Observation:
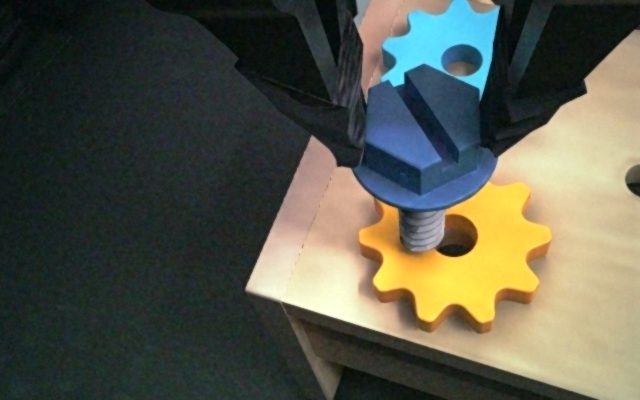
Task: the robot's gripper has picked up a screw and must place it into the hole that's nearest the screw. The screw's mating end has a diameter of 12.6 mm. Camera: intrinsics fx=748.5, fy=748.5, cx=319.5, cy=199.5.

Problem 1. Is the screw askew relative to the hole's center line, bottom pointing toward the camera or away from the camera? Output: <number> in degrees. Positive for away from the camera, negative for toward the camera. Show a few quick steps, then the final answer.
If it were straight, the screw would be seen about 26° from end-on
It's seen about 26° from end-on
Its upper end leans 26 - 26 = 0°
So: 0

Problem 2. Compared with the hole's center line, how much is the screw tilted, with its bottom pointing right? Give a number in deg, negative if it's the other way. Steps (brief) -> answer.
Bottom at [419, 236]
50 mm back along its center line: [419, 138]
If it were straight, that would be at [416, 138]
The difference has a component of 3.0 px right
At about 4.51 px/mm, that's 3.0 / 4.51 = 0.7 mm
Its upper end leans asin(0.7 / 50) = 1° that way, so its bottom points left
So: -1

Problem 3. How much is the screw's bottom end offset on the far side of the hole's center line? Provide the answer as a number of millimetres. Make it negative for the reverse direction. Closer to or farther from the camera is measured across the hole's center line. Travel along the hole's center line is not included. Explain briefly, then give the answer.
Bottom at [419, 236], hole at [453, 235]
Gap along the axis ≈ 1.8 mm
Pushed straight in, it lands at [419, 239]
Its miss has a component of 5.0 px toward the camera
Scale that way ≈ 3.18 px/mm
Offset = 5.0 / 3.18 = 1.6 mm
So: -1.6

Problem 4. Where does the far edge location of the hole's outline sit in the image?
[453, 214]

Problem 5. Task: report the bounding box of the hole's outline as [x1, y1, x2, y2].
[429, 214, 477, 256]

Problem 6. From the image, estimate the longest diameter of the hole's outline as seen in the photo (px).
48 px

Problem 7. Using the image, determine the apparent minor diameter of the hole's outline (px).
42 px

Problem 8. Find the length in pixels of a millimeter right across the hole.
3.6

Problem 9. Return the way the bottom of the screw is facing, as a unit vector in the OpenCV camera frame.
[0.12, 0.48, 0.87]
